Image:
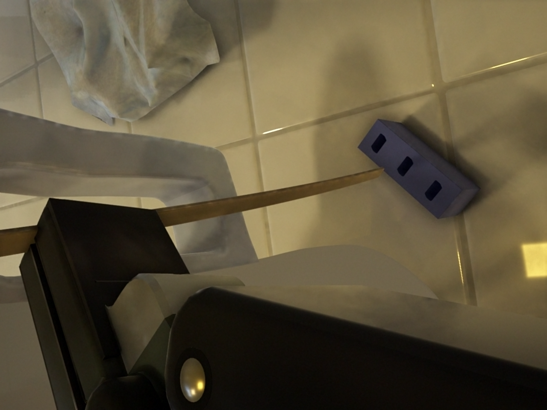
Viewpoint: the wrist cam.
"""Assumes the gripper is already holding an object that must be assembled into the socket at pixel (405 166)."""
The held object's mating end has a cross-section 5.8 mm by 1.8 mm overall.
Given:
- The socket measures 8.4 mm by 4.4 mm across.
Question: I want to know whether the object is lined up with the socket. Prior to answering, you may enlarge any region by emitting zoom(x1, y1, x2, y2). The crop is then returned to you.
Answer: zoom(360, 120, 460, 220)
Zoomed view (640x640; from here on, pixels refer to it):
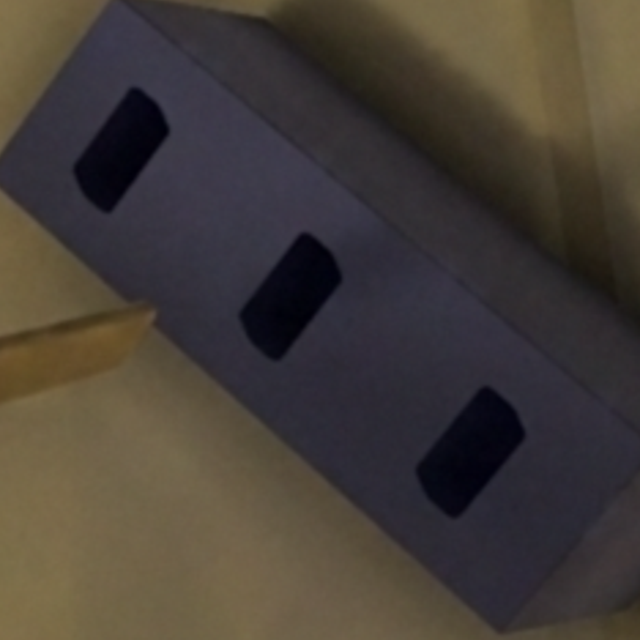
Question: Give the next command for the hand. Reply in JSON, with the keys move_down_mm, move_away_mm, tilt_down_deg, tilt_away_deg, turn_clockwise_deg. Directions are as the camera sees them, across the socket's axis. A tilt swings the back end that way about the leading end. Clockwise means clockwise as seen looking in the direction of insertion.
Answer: {"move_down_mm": -2.7, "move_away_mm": -5.7, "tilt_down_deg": -4, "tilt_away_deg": 5, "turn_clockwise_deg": 2}
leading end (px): (131, 335)
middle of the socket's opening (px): (289, 296)
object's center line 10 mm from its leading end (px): (74, 345)
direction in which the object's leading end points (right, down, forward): [0.53, -0.12, 0.84]
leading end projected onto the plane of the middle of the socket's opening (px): (210, 335)
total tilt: 6°
